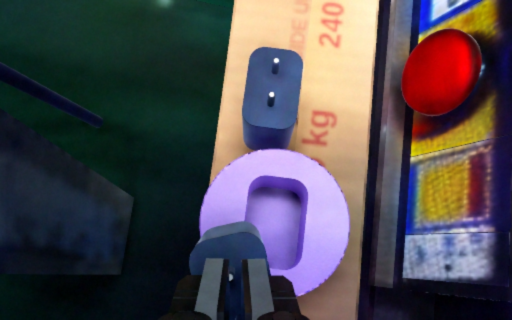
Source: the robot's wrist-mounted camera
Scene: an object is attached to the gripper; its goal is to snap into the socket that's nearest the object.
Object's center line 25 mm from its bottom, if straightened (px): (234, 268)

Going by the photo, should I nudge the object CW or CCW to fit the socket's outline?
Nudge it 20° CW.

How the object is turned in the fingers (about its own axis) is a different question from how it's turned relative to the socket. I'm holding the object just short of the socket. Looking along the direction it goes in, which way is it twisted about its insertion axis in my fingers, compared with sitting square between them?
Counterclockwise
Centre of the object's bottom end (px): (236, 269)
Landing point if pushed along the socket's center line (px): (236, 269)
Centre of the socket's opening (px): (274, 221)

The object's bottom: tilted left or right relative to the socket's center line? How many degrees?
1° left

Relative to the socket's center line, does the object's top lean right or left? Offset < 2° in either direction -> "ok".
ok

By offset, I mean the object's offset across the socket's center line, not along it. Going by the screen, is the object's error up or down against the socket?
The error is down on the screen.

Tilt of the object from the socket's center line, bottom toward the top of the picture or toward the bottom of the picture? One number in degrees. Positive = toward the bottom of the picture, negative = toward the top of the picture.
-10

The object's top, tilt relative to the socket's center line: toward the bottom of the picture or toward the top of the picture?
Down
